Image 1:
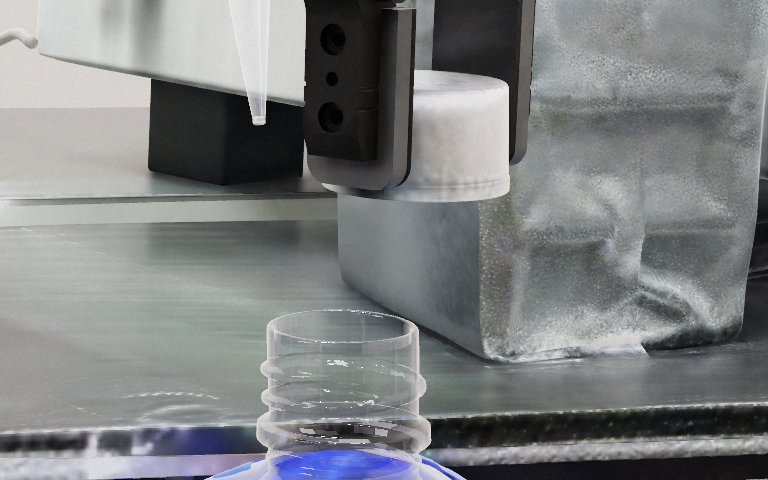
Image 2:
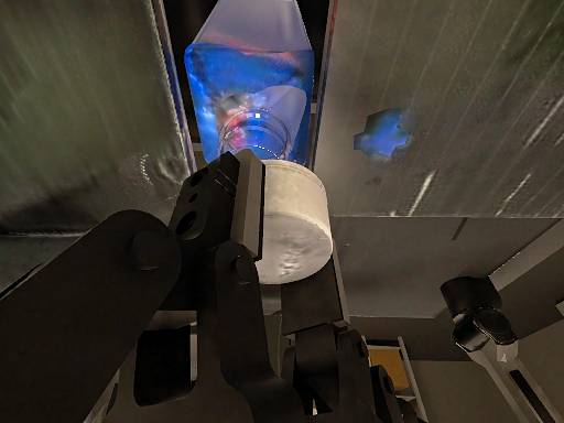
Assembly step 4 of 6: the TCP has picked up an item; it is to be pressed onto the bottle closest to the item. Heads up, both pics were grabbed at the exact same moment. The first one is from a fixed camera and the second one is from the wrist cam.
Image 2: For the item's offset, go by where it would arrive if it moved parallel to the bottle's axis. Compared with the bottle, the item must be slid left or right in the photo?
Left
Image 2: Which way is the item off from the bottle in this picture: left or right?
right
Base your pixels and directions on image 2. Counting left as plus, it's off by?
-8.5 mm
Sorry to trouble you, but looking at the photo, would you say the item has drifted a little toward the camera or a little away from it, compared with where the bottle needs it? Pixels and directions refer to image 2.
toward
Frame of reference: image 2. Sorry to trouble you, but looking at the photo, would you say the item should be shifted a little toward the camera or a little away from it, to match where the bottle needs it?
away
